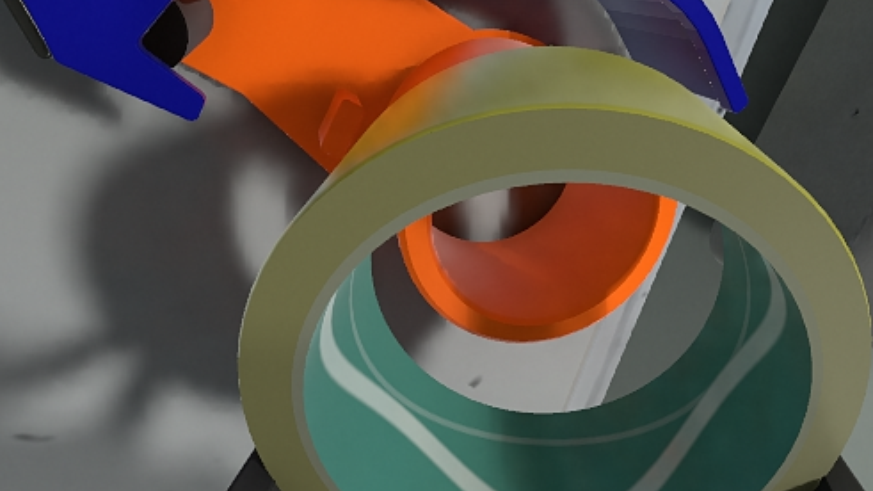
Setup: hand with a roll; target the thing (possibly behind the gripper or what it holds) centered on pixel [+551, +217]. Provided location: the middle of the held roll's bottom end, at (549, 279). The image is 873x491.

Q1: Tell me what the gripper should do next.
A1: Tilt the roll's back end 18° right, pivoting on its leading end. Shift the roll 9 mm right and 5 mm toward the top of the picture. Then slide it straight on.

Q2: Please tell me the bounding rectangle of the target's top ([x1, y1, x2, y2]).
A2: [401, 60, 679, 344]

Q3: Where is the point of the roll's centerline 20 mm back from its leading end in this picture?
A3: (554, 330)

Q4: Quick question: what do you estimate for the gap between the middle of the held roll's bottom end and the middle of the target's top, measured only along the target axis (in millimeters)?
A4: 23

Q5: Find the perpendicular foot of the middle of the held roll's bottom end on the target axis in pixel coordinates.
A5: (588, 254)

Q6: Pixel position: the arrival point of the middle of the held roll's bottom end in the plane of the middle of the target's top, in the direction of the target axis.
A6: (517, 240)
